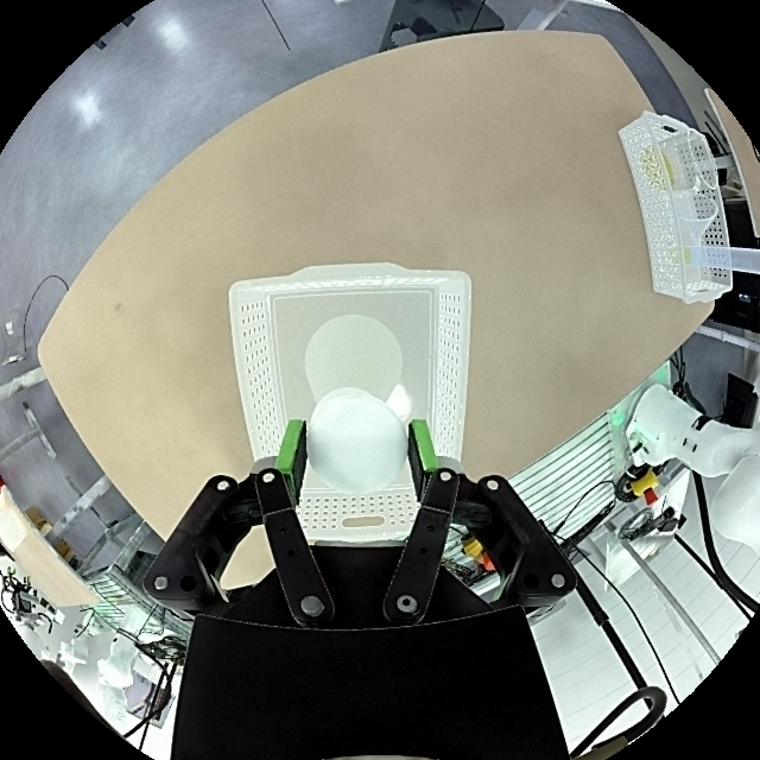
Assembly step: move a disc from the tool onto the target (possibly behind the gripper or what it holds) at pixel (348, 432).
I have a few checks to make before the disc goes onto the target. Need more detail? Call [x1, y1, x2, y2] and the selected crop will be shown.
[280, 340, 470, 530]
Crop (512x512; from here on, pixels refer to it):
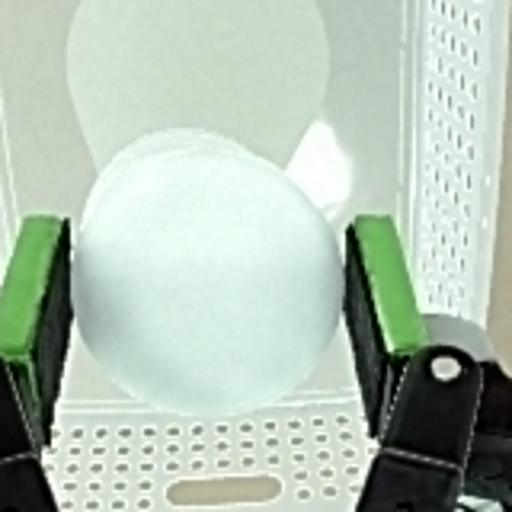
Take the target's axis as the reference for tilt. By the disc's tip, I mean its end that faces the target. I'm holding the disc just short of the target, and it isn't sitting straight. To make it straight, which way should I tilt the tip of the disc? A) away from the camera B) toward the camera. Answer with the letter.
B
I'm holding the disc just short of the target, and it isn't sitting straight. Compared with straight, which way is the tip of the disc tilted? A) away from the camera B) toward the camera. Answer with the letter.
A
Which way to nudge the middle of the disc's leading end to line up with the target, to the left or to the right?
Left
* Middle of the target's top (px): (184, 250)
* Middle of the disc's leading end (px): (207, 275)
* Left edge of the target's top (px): (77, 245)
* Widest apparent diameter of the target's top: 211 px
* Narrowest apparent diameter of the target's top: 187 px
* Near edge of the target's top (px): (187, 149)
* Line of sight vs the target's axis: 27.5 degrees
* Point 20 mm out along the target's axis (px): (181, 298)
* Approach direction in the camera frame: [-0.06, -0.30, 0.95]
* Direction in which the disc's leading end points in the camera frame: [-0.07, 0.00, 1.00]
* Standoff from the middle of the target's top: 10.1 mm
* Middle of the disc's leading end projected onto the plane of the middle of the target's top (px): (207, 253)
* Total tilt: 17.5 degrees
